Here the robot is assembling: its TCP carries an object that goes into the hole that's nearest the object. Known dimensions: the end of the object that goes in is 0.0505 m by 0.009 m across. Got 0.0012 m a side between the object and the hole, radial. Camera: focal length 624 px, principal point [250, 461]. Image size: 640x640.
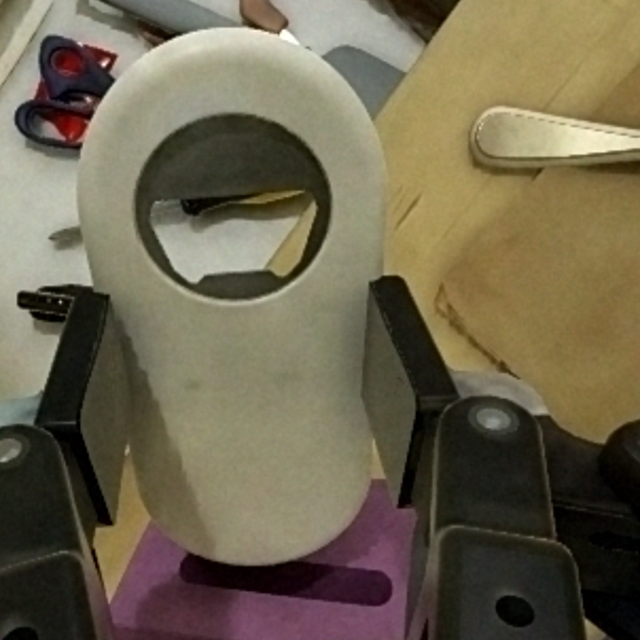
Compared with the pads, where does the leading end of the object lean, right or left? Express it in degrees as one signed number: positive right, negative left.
1
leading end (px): [260, 559]

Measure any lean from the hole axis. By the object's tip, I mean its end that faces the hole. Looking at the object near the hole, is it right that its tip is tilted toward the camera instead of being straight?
Yes

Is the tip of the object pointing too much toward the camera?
Yes
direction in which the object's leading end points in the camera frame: [0.07, 0.80, 0.59]
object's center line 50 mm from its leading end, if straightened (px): [242, 378]

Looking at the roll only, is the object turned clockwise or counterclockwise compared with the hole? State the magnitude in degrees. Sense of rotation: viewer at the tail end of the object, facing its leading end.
counterclockwise, 14 degrees

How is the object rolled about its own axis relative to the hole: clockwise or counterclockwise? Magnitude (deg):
counterclockwise, 14 degrees
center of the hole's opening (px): [282, 577]
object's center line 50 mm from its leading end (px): [245, 373]

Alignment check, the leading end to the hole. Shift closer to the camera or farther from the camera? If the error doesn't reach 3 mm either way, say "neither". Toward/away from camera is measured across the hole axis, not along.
neither

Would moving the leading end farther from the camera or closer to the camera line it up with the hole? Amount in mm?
closer, 0.2 mm
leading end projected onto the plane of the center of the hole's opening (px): [262, 578]
